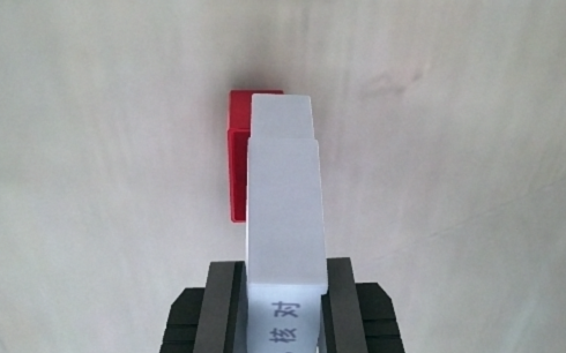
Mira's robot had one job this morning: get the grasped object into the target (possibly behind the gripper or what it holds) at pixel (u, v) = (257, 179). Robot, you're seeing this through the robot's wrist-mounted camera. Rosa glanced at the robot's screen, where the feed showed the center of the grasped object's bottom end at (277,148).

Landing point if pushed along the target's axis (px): (276,130)

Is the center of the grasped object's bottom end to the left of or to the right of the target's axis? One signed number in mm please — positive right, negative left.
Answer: 6.1

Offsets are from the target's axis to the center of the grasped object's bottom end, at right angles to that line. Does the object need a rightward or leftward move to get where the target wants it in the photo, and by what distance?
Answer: Leftward, 6.1 mm
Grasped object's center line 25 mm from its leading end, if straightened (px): (281,209)

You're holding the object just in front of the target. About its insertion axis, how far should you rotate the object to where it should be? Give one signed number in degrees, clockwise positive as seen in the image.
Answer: -2°
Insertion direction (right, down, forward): [-0.04, -0.70, 0.72]

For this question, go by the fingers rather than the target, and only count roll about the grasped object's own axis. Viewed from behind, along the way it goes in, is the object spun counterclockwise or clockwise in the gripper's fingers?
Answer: clockwise

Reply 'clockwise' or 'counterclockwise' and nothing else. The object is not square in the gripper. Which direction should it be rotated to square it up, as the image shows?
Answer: counterclockwise

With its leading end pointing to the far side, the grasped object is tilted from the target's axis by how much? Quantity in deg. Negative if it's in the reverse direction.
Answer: -1
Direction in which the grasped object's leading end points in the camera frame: [-0.02, -0.71, 0.70]
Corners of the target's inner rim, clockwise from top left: (230,131), (285,131), (281,220), (233,221)

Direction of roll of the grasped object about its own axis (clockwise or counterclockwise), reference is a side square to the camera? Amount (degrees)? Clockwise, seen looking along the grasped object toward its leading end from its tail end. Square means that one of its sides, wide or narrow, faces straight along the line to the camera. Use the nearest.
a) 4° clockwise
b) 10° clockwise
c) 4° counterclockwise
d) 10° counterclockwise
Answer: a

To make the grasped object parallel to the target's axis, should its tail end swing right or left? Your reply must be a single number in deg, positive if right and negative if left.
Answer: 1
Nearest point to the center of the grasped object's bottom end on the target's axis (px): (258,198)
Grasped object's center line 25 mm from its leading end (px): (279,211)
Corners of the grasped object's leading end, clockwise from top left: (251,93), (310,95), (299,196), (249,194)

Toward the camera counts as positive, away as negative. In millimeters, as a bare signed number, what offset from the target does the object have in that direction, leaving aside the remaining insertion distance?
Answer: 17.6
